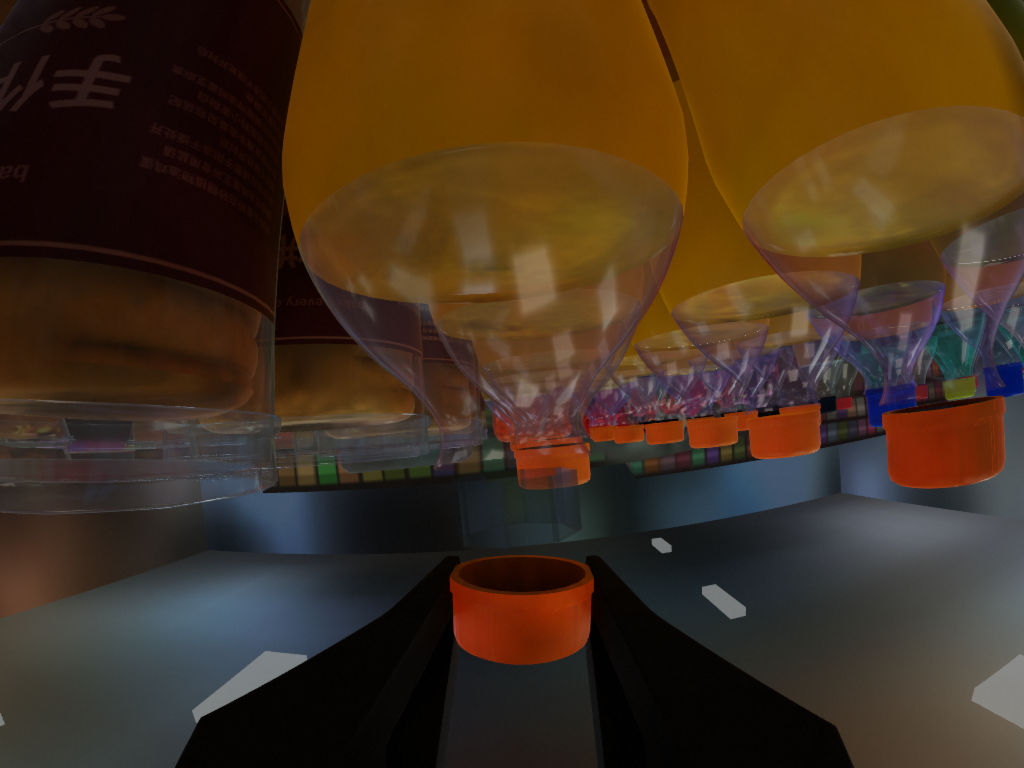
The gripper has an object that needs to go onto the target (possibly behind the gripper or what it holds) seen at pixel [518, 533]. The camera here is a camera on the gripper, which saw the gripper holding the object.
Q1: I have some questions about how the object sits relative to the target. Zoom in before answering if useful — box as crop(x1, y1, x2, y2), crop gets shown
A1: crop(400, 440, 630, 670)
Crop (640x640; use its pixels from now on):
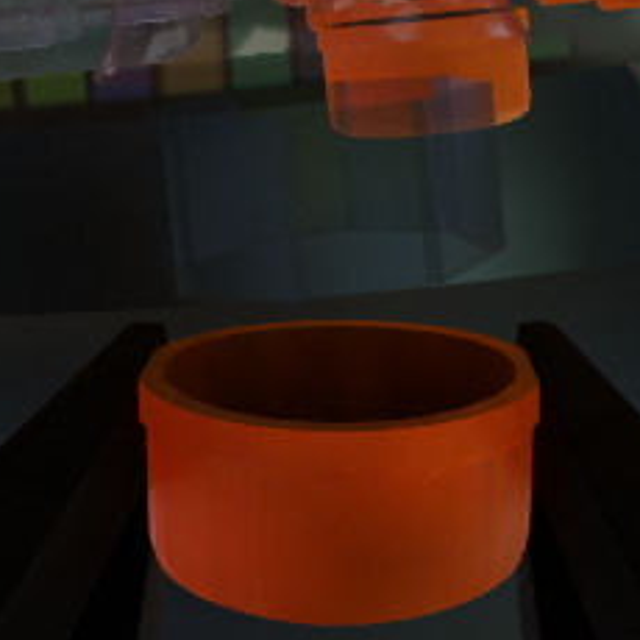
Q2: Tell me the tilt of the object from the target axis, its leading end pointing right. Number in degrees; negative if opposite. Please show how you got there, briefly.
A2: Leading end at [339, 368]
10 mm back along its center line: [339, 484]
If it were straight, that would be at [350, 483]
The difference has a component of 11.7 px left
At about 12.6 px/mm, that's 11.7 / 12.6 = 0.9 mm
Its back end leans asin(0.9 / 10) = 5° that way, so its leading end points right
So: 5
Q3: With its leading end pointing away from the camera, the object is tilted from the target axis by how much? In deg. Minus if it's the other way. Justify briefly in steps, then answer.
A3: Leading end at [339, 368]
10 mm back along its center line: [339, 484]
If it were straight, that would be at [350, 483]
The difference has a component of 0.6 px toward the camera
At about 4.53 px/mm, that's 0.6 / 4.53 = 0.1 mm
Its back end leans asin(0.1 / 10) = 1° that way, so its leading end points away from the camera
So: 1
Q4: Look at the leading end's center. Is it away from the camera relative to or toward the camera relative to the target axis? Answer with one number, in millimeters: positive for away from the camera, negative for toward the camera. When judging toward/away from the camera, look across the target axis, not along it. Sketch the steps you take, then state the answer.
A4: Leading end at [339, 368], target at [330, 261]
Gap along the axis ≈ 9.3 mm
Pushed straight on, it lands at [329, 254]
Its miss has a component of 6.8 px away from the camera
Scale that way ≈ 2.72 px/mm
Offset = 6.8 / 2.72 = 2.5 mm
So: 2.5
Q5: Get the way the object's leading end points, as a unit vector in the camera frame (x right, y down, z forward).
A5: [0.00, -0.99, 0.11]
